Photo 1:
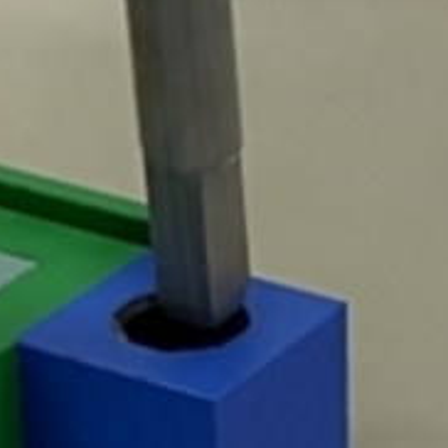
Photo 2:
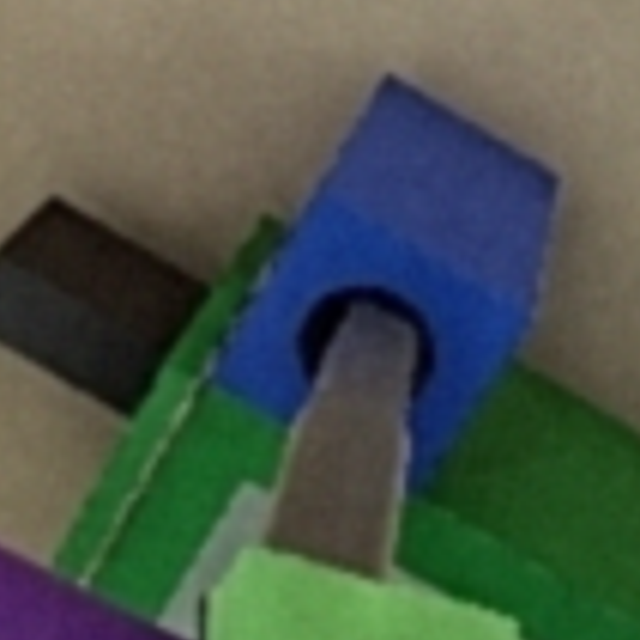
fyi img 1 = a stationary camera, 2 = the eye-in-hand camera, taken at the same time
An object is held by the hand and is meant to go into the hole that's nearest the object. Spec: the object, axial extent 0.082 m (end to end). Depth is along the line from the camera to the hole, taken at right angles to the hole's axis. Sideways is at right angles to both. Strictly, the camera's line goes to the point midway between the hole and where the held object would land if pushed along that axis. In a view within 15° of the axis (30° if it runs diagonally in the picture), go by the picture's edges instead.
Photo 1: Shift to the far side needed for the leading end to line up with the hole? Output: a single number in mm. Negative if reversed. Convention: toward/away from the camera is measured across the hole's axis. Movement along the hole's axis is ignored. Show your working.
Photo 1: leading end at (206, 312), hole at (181, 319)
Photo 2: leading end at (373, 332), hole at (366, 350)
Let g be the gap along the axis, d the offset away from photo 1's camera, and s the offset to the right in photo 1
s ≈ 2.9 mm
In photo 1 it looks 0.7 mm out along the axis: 0.89 g + 0.45 d = 0.7
In photo 2 it looks 0.0 mm across the axis (right is positive): -0.9 d - 0.43 s = 0.0
Solving: g = 1.5 mm, d = -1.4 mm
Answer: 1.4

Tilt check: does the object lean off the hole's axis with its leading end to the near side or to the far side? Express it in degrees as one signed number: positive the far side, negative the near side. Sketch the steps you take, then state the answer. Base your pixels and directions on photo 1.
If it were straight, the object would be seen about 63° from end-on
It's seen about 60° from end-on
Its back end leans 63 - 60 = 3° to the near side, so its leading end points to the far side
Answer: 3

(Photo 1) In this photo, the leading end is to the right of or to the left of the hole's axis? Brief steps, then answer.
Leading end at (206, 312), hole at (181, 319)
Gap along the axis ≈ 1.5 mm
Pushed straight in, it lands at (206, 324)
Its miss has a component of 25.1 px right
Scale that way ≈ 8.74 px/mm
Offset = 25.1 / 8.74 = 2.9 mm
Answer: Right

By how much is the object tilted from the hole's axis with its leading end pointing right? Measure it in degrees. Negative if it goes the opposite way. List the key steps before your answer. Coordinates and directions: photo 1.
Leading end at (206, 312)
30 mm back along its center line: (184, 79)
If it were straight, that would be at (199, 71)
The difference has a component of 15.2 px left
At about 9.09 px/mm, that's 15.2 / 9.09 = 1.7 mm
Its back end leans asin(1.7 / 30) = 3° that way, so its leading end points right
Answer: 3
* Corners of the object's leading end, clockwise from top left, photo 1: (163, 320), (197, 292), (248, 305), (214, 333)
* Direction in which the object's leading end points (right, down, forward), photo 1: [0.05, 0.87, 0.50]
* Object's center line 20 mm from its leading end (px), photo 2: (353, 423)
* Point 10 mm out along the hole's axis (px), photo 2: (350, 389)
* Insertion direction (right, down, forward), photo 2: [0.15, -0.39, 0.91]
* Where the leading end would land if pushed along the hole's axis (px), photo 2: (376, 327)

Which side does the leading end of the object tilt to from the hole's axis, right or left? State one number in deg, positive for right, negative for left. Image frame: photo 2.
-4
